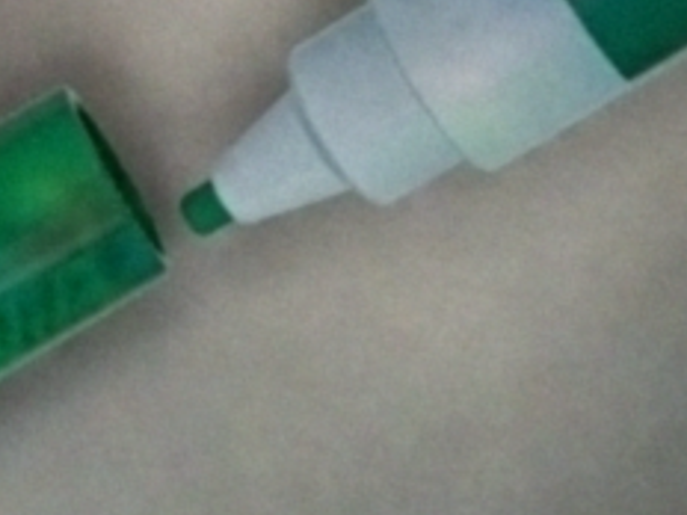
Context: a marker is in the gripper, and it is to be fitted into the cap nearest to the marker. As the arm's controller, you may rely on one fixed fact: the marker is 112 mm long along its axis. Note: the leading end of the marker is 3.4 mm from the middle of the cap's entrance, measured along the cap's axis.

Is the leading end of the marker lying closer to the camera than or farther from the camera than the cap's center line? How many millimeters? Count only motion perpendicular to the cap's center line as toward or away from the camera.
Hard to tell from this view: somewhere between 10 mm closer and 1 mm farther. A closer look or another angle would help.

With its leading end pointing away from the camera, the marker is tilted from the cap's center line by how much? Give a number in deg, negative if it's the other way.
+15

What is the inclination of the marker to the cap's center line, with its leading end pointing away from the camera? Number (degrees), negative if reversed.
+15

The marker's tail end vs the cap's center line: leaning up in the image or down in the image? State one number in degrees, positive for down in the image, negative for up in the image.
-1
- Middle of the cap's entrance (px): (120, 178)
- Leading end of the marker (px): (190, 219)
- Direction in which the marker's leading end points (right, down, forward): [-0.83, 0.53, 0.20]
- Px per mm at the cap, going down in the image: 12.8
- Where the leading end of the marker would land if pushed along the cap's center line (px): (151, 242)
